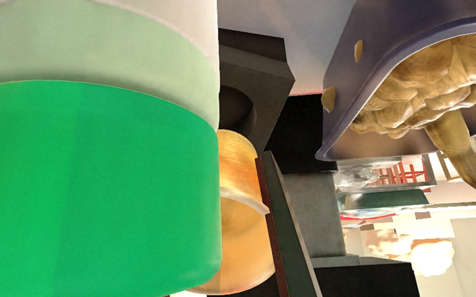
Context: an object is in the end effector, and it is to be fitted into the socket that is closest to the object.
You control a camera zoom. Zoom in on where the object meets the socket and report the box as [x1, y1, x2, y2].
[140, 60, 310, 230]
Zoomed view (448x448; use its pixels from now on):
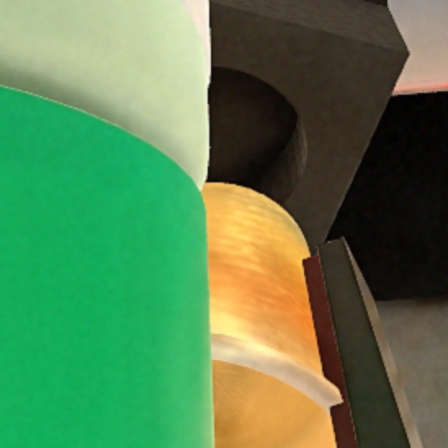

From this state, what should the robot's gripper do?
Swing the object's rear end 4 degrees right and 12 degrees to the far side, pivoting on its leading end. Shift the object 5 mm to the near side. Then push it straight in.
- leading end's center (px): x=216, y=265
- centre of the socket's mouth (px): x=208, y=155
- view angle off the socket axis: 34 degrees
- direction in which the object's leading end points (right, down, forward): [0.01, -0.47, 0.88]
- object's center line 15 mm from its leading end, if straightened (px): x=216, y=309
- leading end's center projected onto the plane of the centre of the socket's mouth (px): x=215, y=170
